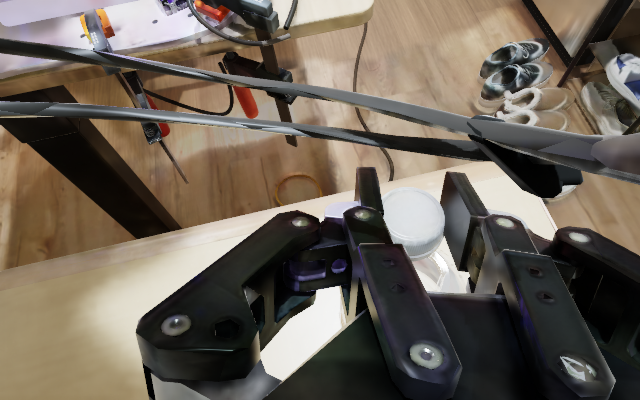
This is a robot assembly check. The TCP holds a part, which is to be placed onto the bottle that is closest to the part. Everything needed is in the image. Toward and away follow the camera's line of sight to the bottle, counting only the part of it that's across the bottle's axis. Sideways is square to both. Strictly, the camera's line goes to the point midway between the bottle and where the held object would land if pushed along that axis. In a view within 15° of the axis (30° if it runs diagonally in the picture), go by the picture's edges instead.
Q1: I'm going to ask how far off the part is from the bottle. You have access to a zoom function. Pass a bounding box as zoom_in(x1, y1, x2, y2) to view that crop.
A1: zoom_in(300, 130, 470, 300)
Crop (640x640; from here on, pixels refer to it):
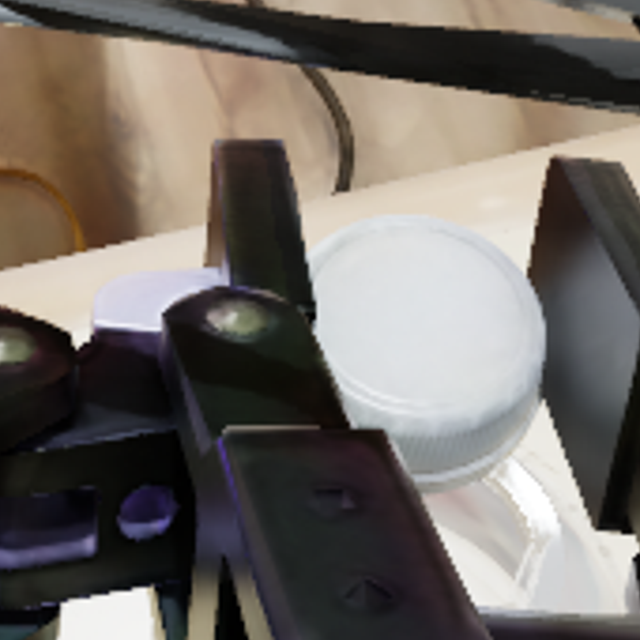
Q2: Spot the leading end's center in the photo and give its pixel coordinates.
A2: [395, 371]
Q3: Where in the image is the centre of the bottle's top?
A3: [434, 525]
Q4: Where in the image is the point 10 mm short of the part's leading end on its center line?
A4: [412, 321]
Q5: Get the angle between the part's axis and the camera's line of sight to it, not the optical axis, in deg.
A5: 32
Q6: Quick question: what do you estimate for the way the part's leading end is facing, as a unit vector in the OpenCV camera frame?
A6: [-0.01, 0.56, 0.83]
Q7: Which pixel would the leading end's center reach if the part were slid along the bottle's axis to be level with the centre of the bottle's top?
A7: [381, 418]
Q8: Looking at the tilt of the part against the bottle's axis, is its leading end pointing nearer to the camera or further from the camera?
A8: nearer
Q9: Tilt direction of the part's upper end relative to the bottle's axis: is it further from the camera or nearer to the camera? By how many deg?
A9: 8° further
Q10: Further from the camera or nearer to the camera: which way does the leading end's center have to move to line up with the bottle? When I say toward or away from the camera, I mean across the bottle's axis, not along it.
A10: nearer
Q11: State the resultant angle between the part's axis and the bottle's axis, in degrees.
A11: 8
